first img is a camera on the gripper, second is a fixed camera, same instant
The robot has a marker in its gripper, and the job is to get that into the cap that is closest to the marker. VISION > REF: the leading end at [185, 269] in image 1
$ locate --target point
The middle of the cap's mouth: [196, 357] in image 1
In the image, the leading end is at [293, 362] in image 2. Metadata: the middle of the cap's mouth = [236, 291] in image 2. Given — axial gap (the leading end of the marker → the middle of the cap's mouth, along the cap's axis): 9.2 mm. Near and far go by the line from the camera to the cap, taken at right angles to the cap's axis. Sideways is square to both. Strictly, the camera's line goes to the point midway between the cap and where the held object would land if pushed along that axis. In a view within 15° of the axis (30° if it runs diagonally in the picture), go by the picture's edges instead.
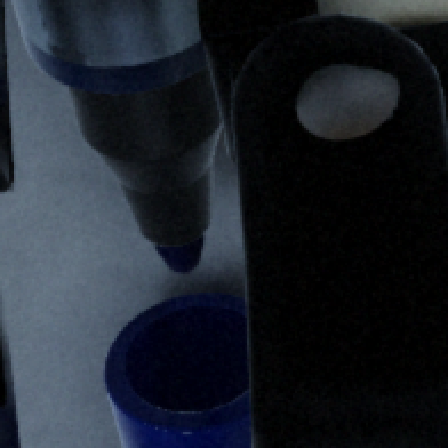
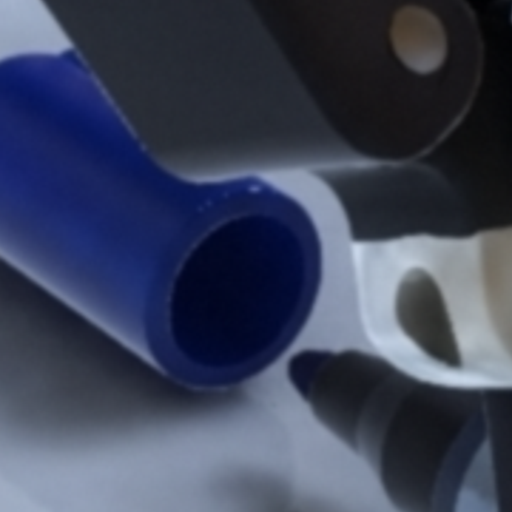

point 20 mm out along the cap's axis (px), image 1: [162, 201]
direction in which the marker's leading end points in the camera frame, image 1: [0.15, 0.70, 0.70]
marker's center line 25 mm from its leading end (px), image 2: [478, 462]
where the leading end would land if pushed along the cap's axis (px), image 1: [199, 338]
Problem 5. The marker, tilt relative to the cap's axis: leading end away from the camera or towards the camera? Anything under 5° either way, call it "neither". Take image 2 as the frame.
neither
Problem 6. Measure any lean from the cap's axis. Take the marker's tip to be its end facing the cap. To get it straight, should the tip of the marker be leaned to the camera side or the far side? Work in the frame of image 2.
Lean it 3° to the camera side.
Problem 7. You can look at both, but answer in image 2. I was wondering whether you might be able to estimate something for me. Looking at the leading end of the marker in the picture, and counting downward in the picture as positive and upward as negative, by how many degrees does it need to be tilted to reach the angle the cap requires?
-3°
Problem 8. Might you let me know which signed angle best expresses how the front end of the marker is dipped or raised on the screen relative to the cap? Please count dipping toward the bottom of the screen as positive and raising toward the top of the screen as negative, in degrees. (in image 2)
+3°
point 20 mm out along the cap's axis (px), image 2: [380, 386]
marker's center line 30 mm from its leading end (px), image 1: [135, 27]
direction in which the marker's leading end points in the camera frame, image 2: [-0.56, -0.32, 0.76]
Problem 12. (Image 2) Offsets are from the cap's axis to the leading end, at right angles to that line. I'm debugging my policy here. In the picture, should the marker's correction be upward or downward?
Upward
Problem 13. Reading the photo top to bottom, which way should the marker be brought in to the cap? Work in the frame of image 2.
Toward the top
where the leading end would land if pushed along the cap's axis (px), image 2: [228, 318]
